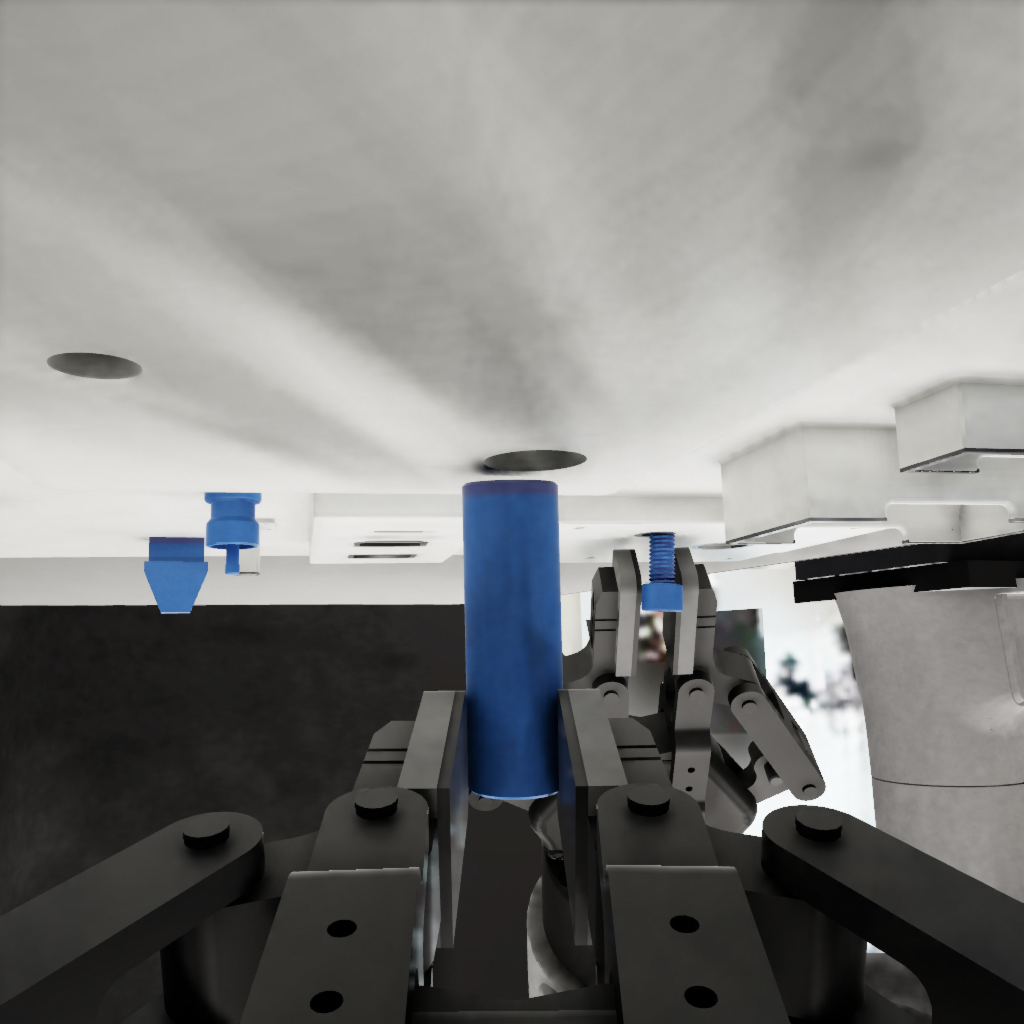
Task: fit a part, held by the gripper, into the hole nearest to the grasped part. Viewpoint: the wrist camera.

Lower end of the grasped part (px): [509, 483]
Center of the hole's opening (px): [535, 461]
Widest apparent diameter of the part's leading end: 96 px
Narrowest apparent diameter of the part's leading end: 7 px
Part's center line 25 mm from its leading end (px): [512, 633]
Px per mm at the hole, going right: 6.1
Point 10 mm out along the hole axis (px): [537, 522]
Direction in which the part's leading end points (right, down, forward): [-0.02, -1.00, 0.05]
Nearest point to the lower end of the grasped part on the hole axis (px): [535, 478]
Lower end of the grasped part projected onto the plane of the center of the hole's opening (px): [509, 466]
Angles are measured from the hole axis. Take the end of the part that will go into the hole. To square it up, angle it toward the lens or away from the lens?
Away from the lens
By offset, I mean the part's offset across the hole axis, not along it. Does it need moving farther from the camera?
No.
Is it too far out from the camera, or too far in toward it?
Too far out from the camera, 3 mm.
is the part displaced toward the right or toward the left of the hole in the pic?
toward the left
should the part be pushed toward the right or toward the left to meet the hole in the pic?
toward the right
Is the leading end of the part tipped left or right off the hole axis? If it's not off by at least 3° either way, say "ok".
ok
